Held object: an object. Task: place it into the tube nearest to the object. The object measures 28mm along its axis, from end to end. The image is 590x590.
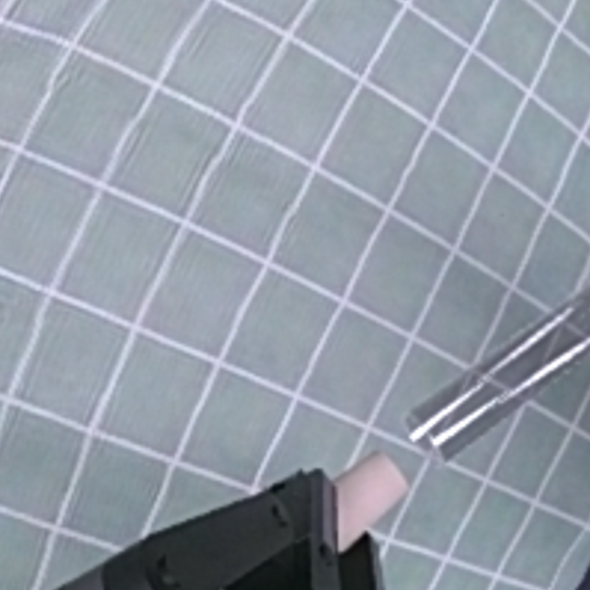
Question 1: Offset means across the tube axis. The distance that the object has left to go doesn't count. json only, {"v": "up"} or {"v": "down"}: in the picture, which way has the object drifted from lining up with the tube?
{"v": "down"}
